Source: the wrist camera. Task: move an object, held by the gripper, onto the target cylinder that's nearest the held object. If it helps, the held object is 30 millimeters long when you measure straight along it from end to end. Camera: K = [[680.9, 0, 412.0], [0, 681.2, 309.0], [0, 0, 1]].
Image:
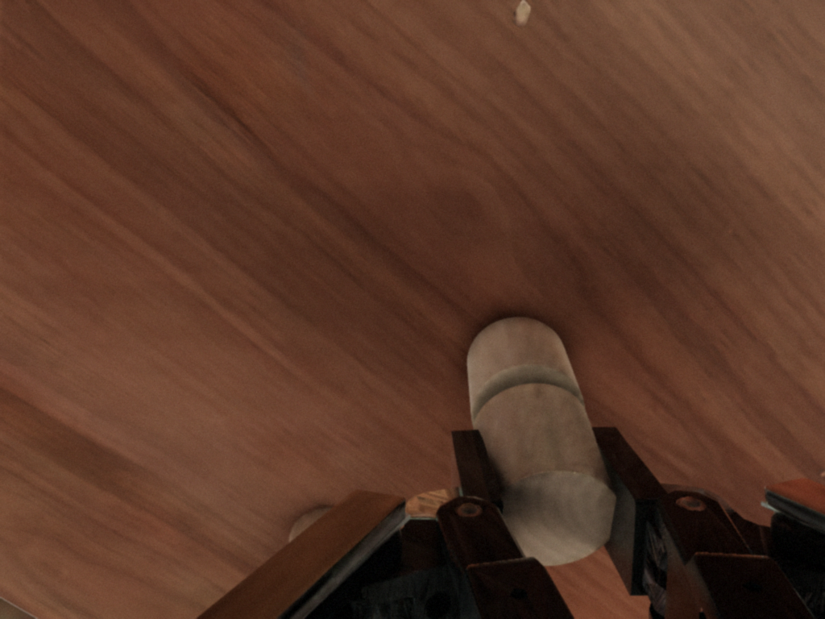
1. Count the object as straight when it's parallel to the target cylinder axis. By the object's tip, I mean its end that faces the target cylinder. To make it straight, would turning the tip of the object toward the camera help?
No

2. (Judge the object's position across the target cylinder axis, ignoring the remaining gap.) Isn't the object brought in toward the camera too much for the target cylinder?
No

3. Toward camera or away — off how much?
1.6 mm away from the camera.

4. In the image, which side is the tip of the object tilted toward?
Left

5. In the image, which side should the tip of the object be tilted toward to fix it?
Right
